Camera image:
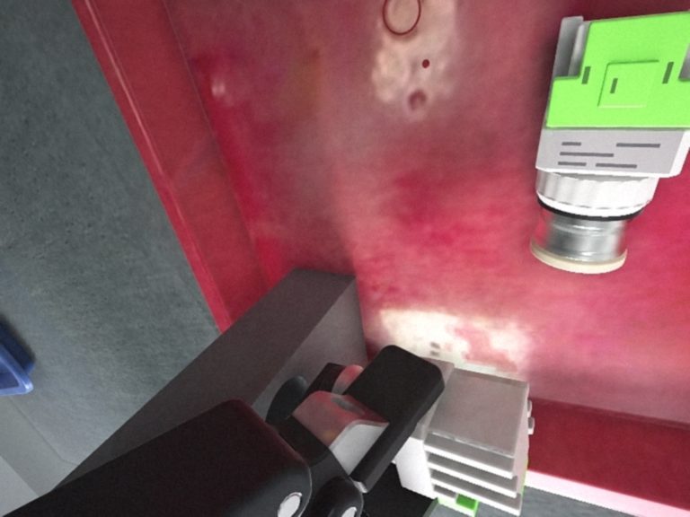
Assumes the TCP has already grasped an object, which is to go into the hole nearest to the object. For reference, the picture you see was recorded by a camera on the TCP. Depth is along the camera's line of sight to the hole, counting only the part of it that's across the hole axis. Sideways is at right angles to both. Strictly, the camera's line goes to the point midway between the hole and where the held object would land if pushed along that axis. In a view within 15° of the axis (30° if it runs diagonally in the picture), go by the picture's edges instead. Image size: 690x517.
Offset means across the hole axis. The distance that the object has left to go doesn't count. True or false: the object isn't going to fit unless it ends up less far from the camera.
True
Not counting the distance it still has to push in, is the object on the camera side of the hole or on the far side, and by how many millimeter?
On the far side, 1.7 mm.
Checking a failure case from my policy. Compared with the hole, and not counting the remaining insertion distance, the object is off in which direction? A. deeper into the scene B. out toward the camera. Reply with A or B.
A
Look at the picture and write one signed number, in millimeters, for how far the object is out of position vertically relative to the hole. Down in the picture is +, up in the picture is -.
-11.2 mm
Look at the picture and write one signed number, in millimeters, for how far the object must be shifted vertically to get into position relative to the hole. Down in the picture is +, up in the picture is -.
+11.2 mm
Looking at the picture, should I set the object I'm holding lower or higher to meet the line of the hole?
lower
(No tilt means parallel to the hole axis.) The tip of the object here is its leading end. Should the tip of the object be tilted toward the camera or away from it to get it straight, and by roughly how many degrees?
Toward the camera, 7°
